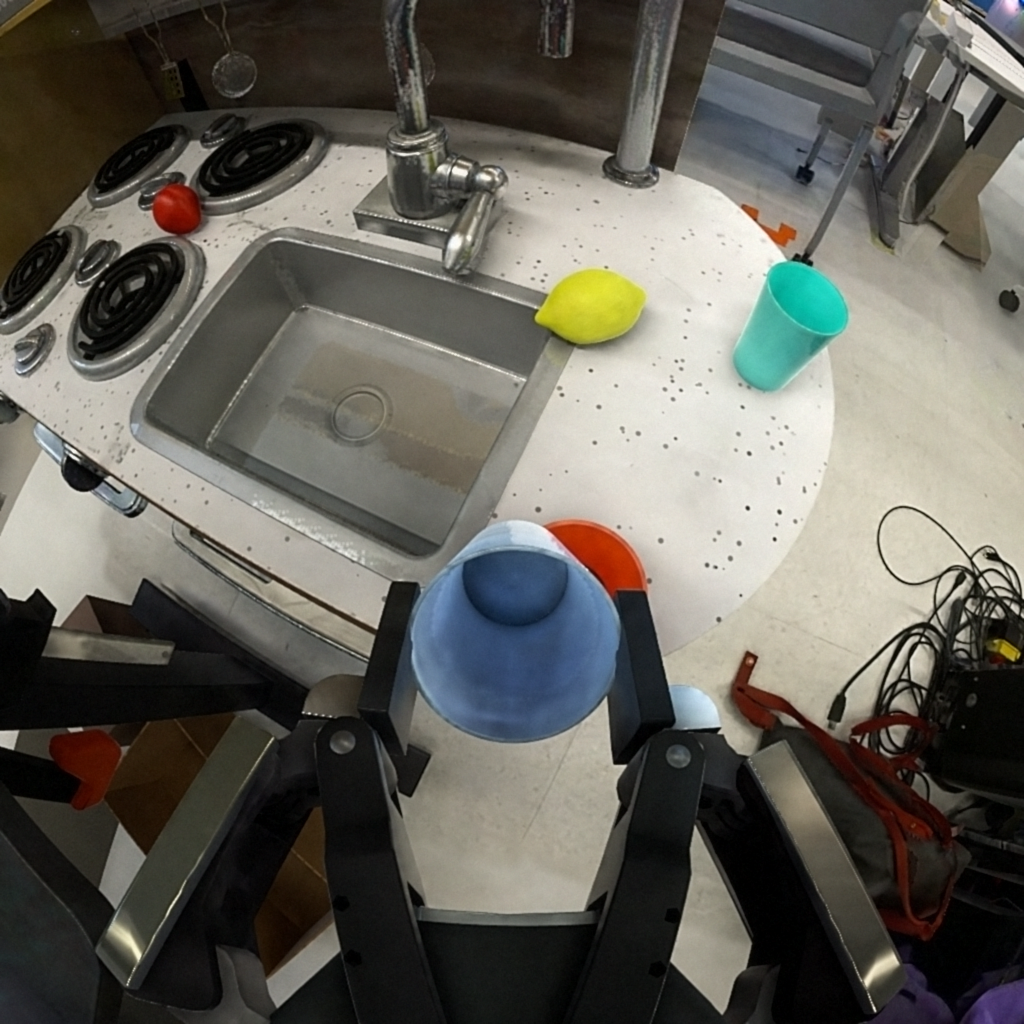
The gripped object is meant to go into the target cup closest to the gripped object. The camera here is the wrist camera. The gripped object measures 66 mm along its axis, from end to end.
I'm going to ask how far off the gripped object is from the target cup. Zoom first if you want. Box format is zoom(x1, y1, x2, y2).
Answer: zoom(330, 370, 710, 750)
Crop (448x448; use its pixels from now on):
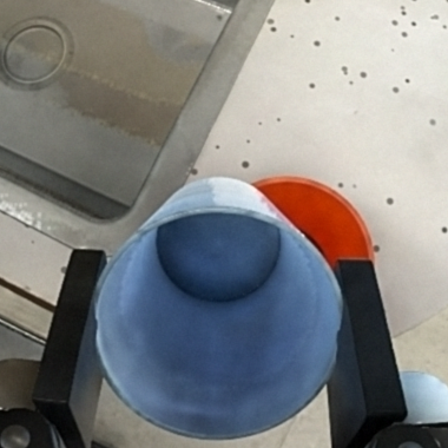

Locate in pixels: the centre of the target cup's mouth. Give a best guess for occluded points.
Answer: (288, 261)

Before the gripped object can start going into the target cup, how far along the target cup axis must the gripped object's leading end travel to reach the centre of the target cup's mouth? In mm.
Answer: Can't tell exactly when looking along the axis: probably 9 to 30 mm. A side view would settle it.

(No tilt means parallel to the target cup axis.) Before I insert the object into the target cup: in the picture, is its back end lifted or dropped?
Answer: Dropped

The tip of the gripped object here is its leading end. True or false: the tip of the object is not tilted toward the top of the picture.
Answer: False

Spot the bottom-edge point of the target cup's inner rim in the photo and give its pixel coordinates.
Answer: (290, 343)

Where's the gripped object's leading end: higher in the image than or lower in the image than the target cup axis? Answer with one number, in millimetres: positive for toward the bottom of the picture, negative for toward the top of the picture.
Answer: -3

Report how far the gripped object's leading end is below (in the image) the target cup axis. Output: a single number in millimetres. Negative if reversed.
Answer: -3

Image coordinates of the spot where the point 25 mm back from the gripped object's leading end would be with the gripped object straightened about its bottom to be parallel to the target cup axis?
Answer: (218, 224)

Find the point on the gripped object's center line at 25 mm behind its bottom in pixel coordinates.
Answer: (218, 267)

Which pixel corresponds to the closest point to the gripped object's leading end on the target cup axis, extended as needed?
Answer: (297, 250)

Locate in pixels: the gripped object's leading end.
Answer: (218, 241)
